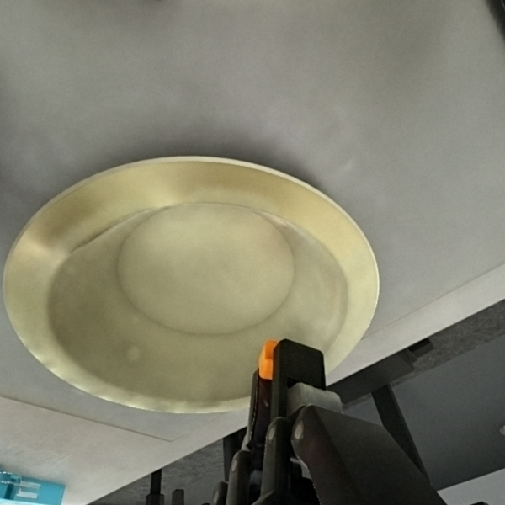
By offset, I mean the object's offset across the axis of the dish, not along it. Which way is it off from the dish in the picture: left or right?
Right
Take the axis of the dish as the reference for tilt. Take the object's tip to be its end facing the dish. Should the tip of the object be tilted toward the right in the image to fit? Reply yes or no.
no
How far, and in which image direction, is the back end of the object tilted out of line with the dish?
2.4° to the left
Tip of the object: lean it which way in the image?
Left
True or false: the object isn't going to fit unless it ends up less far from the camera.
True
